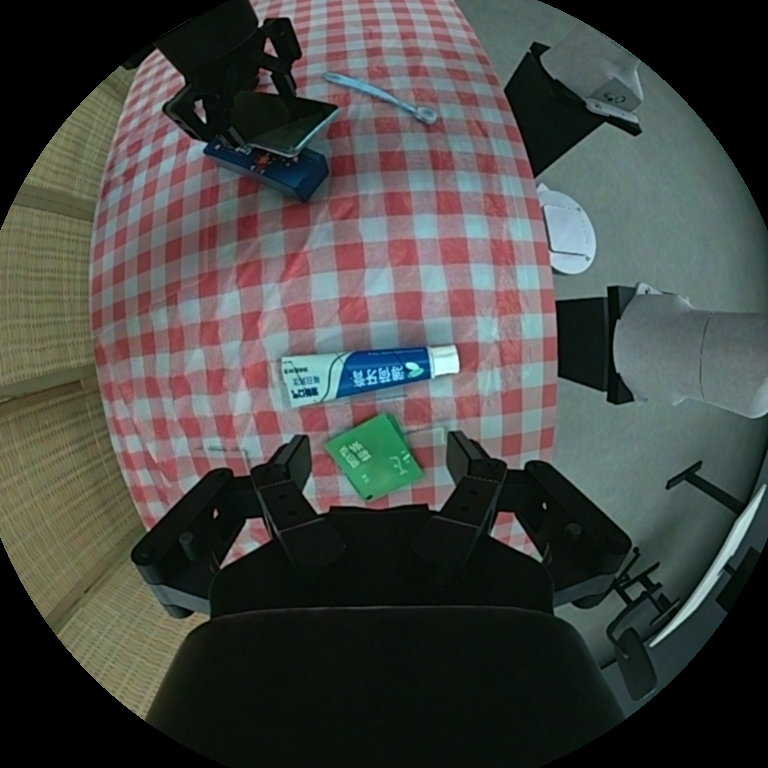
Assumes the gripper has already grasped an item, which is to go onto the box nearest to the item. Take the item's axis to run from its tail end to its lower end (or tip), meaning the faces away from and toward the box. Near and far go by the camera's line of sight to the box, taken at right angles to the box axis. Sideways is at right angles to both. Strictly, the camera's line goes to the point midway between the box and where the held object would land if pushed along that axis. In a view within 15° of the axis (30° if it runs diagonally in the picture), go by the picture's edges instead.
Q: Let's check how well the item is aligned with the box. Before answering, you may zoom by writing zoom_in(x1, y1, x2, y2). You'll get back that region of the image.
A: zoom_in(160, 10, 410, 260)
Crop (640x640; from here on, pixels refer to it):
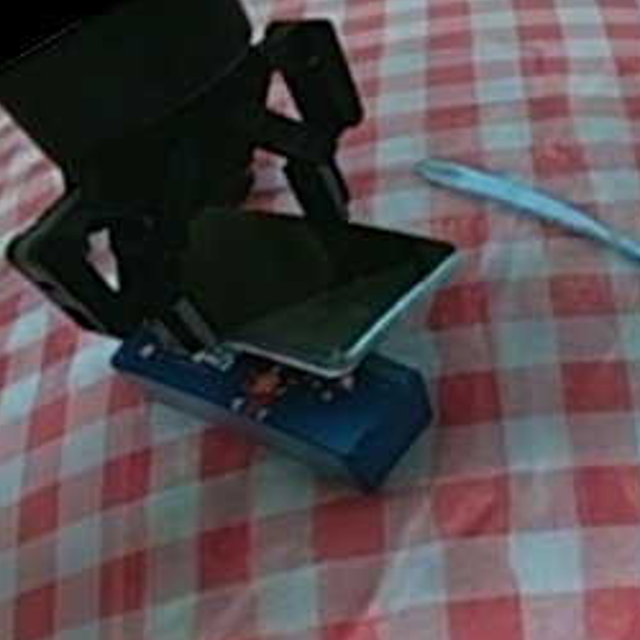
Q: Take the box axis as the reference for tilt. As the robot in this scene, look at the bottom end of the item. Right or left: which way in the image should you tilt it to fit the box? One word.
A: left
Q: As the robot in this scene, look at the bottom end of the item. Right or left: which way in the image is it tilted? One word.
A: right
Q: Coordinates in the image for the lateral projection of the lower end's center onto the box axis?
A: x=224, y=328
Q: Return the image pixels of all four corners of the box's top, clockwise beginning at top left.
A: x=167, y=285, x=419, y=370, x=347, y=457, x=104, y=361
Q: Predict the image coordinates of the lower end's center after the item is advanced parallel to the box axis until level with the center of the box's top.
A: x=284, y=310
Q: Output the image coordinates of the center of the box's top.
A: x=245, y=357
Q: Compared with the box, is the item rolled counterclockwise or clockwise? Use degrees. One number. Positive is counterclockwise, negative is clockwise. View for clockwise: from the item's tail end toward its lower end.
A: -1
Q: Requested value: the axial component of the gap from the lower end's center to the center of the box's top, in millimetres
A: 25
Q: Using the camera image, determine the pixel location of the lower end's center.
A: x=267, y=279
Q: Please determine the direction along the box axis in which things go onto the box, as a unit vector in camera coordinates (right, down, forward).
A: [-0.03, -0.20, 0.98]
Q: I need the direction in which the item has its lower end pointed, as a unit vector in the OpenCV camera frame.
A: [0.08, -0.11, 0.99]
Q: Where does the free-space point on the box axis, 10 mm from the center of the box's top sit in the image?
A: x=237, y=346
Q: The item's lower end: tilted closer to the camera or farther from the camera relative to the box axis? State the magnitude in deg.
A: 7° closer
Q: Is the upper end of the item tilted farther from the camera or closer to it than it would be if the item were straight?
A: farther
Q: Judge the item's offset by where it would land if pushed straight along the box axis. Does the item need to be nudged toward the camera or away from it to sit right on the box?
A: Toward it
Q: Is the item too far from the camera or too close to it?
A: Too far from the camera, by 14 mm.
